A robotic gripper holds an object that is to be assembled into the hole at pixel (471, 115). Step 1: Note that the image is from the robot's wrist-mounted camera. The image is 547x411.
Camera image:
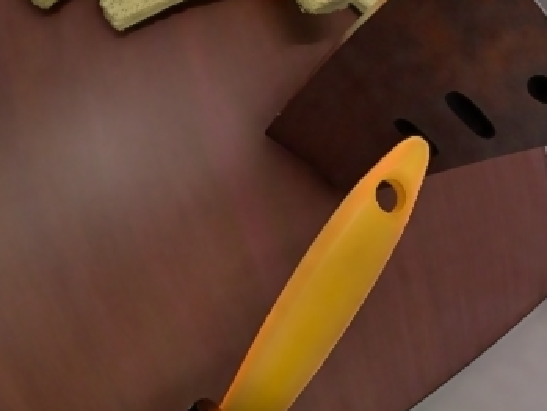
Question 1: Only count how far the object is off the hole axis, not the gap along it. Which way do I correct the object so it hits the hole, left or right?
right
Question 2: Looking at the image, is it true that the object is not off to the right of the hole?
Yes
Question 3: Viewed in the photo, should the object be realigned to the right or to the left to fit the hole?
Right
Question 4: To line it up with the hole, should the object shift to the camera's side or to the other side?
the other side
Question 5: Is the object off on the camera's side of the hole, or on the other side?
the camera's side
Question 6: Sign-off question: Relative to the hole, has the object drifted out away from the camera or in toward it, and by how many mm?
In toward the camera, 1.0 mm
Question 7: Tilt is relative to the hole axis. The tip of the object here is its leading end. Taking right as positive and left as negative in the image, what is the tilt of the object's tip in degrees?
4°
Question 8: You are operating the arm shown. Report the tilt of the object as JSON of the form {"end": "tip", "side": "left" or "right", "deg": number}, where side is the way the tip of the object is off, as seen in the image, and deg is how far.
{"end": "tip", "side": "right", "deg": 4}
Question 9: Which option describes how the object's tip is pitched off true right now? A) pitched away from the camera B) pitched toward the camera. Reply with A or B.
B
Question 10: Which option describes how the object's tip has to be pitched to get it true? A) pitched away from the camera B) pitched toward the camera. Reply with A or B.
A
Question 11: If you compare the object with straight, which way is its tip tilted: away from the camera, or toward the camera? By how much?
Toward the camera, 6 degrees
